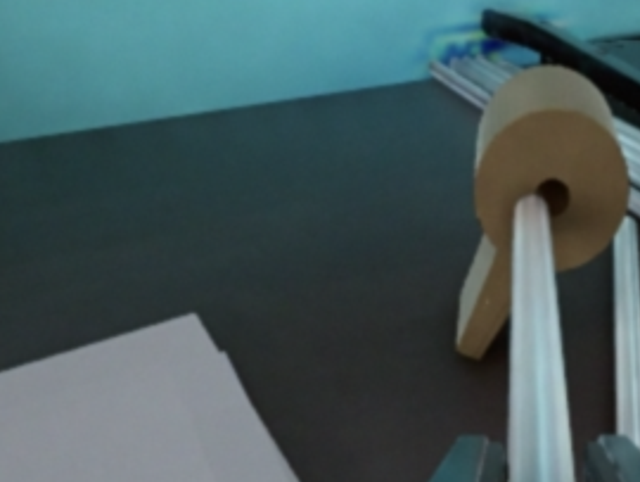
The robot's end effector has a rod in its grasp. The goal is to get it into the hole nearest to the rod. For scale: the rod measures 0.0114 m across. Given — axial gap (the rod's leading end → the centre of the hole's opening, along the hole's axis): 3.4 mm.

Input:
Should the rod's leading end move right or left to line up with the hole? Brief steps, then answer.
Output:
Leading end at (531, 212), hole at (552, 198)
Gap along the axis ≈ 3.4 mm
Pushed straight in, it lands at (531, 208)
Its miss has a component of 21.7 px left
Scale that way ≈ 2.98 px/mm
Offset = 21.7 / 2.98 = 7.3 mm
So: right
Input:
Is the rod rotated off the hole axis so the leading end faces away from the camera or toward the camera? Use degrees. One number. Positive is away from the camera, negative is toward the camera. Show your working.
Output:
Leading end at (531, 212)
50 mm back along its center line: (533, 271)
If it were straight, that would be at (536, 291)
The difference has a component of 19.3 px toward the camera
At about 3.38 px/mm, that's 19.3 / 3.38 = 5.7 mm
Its tail end leans asin(5.7 / 50) = 7° that way, so its leading end points away from the camera
So: 7
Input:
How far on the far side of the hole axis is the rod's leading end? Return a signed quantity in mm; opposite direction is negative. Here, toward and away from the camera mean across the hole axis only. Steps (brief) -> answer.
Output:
Leading end at (531, 212), hole at (552, 198)
Gap along the axis ≈ 3.4 mm
Pushed straight in, it lands at (531, 208)
Its miss has a component of 7.6 px away from the camera
Scale that way ≈ 3.09 px/mm
Offset = 7.6 / 3.09 = 2.5 mm
So: 2.5
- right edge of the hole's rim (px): (570, 196)
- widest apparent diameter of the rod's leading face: 37 px
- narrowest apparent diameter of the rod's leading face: 34 px
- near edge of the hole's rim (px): (550, 178)
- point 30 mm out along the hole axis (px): (556, 240)
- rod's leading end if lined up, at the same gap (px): (552, 202)
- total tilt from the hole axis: 7°
